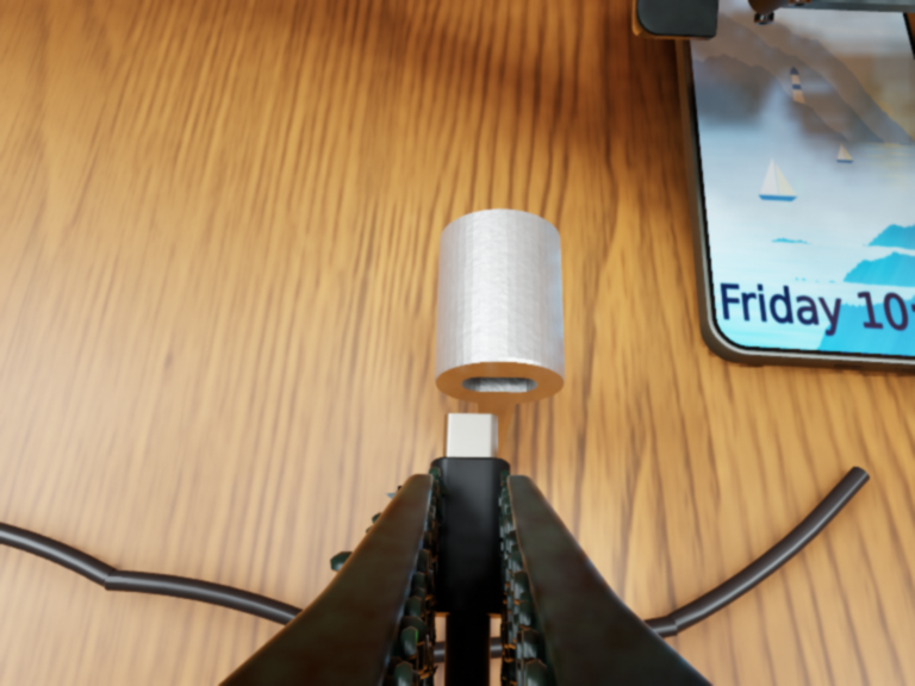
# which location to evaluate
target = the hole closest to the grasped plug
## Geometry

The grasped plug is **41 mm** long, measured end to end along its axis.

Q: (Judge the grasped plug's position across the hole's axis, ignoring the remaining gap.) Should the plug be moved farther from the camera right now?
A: Yes
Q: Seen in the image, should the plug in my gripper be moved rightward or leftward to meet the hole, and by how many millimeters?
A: Rightward, 5 mm
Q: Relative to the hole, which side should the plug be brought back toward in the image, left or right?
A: Right
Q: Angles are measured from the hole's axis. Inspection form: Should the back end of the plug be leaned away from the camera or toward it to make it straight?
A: The back end should be leaned 4° away from the camera.
